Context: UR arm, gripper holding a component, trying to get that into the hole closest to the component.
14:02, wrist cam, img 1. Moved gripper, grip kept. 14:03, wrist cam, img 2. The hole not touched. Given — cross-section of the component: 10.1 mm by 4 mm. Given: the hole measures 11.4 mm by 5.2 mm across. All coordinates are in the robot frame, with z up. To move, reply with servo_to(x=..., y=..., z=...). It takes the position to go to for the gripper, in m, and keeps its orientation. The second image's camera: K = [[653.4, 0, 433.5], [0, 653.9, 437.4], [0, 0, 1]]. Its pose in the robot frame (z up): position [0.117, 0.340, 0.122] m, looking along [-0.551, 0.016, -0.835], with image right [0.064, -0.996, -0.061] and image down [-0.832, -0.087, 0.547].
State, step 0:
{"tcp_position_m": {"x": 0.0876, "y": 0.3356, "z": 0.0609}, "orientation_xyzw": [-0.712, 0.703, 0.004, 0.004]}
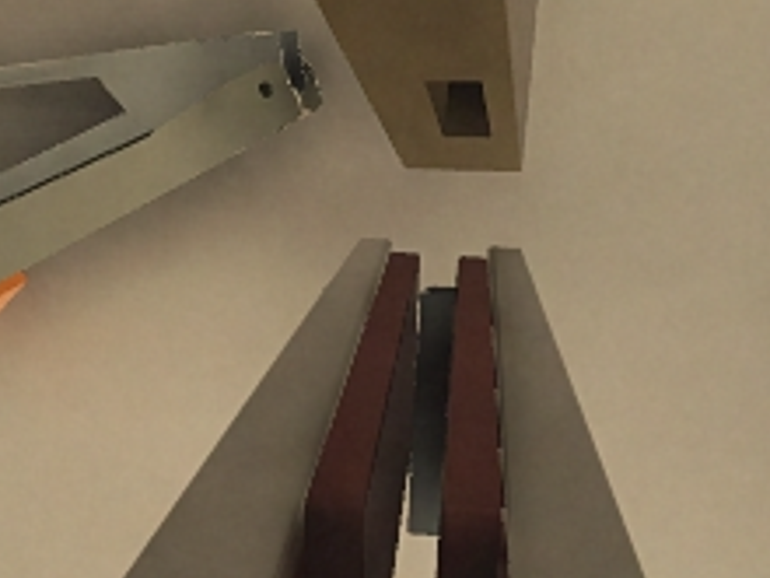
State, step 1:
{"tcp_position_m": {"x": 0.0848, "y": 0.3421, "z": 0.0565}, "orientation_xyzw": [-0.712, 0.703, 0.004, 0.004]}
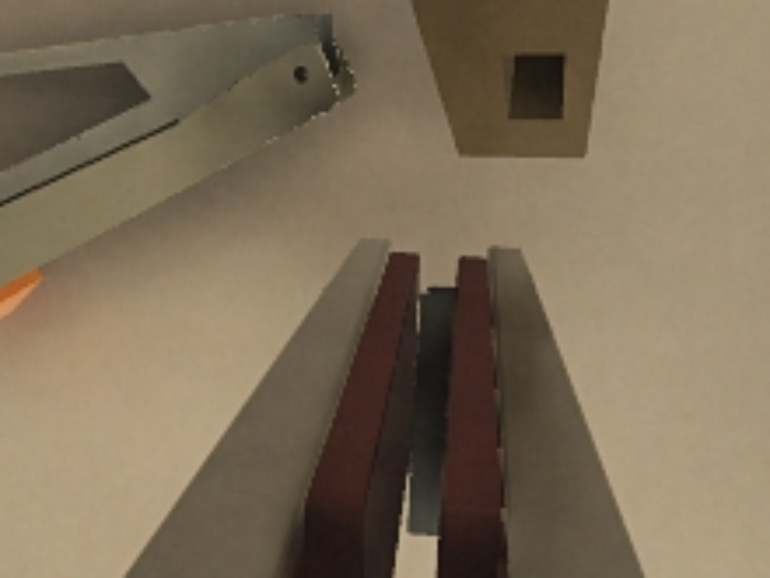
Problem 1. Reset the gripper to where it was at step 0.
servo_to(x=0.0876, y=0.3356, z=0.0609)
